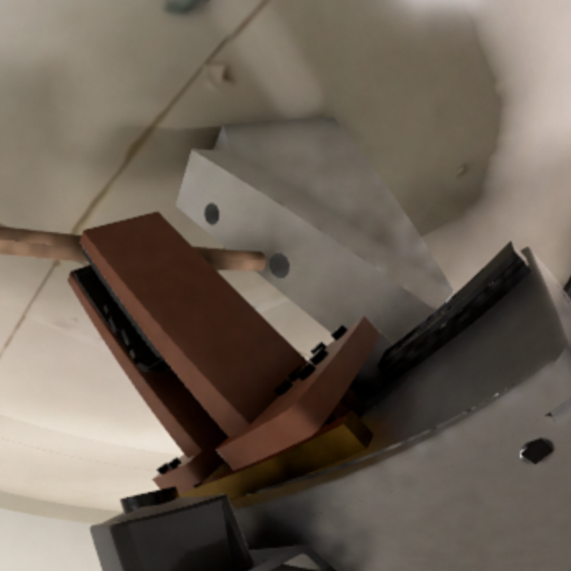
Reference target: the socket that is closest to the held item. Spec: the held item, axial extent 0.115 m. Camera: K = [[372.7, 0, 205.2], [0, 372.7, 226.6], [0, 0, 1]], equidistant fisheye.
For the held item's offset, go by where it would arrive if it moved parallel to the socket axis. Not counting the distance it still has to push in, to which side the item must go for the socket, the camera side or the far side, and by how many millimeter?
To the camera side, 6.0 mm.
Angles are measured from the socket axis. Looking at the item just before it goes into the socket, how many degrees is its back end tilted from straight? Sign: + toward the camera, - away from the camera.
-8°
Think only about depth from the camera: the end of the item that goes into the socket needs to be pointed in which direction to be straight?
Away from the camera
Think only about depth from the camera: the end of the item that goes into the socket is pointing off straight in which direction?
Toward the camera
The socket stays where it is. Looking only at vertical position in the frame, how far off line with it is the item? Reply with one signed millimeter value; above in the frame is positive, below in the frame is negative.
+3.3 mm
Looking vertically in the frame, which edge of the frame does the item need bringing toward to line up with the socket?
The bottom edge
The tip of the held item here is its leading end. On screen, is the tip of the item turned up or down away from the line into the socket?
down
